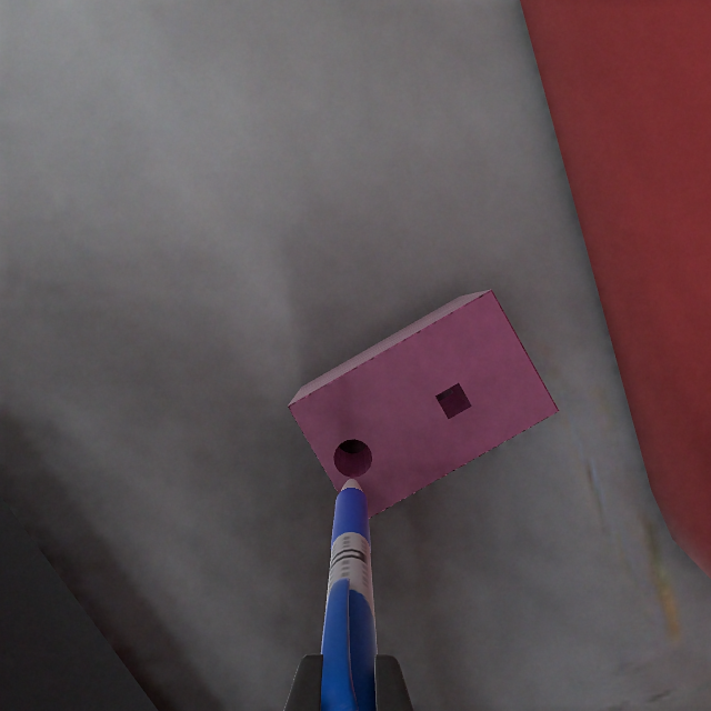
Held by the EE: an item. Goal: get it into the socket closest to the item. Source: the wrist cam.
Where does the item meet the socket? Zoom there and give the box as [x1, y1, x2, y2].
[270, 430, 430, 590]
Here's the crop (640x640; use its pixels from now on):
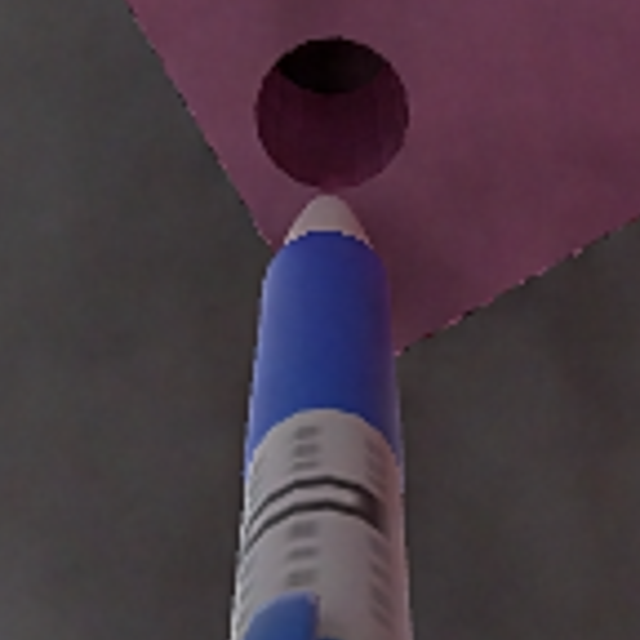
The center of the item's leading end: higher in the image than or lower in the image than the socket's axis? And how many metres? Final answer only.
Lower, 0.0087 m
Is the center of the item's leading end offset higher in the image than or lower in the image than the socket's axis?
Lower
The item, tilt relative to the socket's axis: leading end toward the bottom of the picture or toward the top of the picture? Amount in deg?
Down, 0.1 degrees
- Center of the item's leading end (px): (327, 218)
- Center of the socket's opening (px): (332, 113)
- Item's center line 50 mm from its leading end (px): (324, 421)
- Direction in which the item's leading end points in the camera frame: [0.00, -0.06, 1.00]
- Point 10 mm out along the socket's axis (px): (332, 141)
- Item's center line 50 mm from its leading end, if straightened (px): (329, 422)
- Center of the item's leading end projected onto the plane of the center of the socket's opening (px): (327, 209)
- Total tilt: 0.5 degrees
